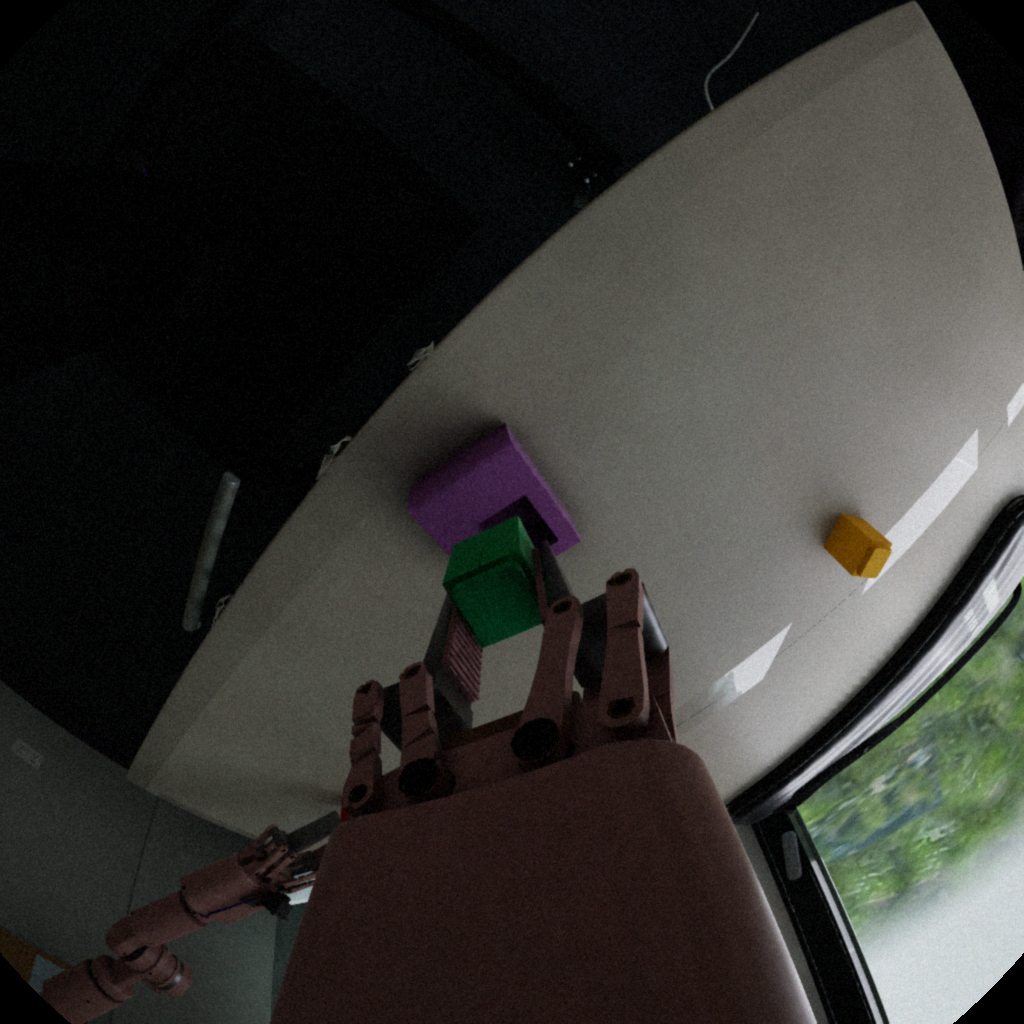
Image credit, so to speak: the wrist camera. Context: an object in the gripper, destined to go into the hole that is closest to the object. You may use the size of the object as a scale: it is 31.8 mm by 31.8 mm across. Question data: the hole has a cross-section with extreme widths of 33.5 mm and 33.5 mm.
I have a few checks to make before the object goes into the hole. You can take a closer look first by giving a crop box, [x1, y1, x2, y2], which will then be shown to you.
[320, 400, 620, 700]
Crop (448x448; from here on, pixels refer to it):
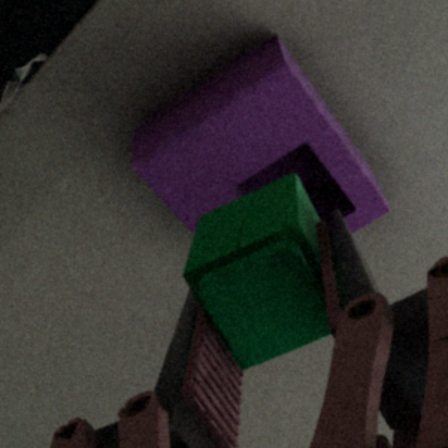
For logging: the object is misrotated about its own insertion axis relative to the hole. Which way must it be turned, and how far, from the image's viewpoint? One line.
counterclockwise 7.6 degrees
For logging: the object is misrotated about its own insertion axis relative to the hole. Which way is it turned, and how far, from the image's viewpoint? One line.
clockwise 7.6 degrees
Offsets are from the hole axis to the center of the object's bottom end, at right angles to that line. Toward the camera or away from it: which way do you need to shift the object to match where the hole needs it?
Away
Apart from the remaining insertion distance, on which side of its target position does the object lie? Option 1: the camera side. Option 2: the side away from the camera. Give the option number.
1
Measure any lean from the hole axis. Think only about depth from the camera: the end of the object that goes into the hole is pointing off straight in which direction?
Away from the camera
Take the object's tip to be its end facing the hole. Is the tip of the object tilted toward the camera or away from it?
away
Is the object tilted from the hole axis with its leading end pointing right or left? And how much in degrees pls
right, 4.4°
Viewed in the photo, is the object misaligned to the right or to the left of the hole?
Left
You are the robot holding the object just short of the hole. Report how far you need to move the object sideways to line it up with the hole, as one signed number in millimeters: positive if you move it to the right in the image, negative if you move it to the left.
+8.6 mm
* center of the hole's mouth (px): [291, 202]
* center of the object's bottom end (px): [270, 239]
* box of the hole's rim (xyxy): [222, 141, 356, 257]
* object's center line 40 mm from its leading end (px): [268, 304]
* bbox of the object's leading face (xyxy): [198, 171, 341, 301]
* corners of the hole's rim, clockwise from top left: [222, 194], [306, 141], [356, 209], [277, 257]
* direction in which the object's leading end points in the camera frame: [0.00, -0.30, 0.95]
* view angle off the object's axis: 23.7°
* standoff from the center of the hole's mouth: 29.8 mm
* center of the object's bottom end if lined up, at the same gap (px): [303, 255]
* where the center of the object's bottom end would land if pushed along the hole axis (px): [261, 186]
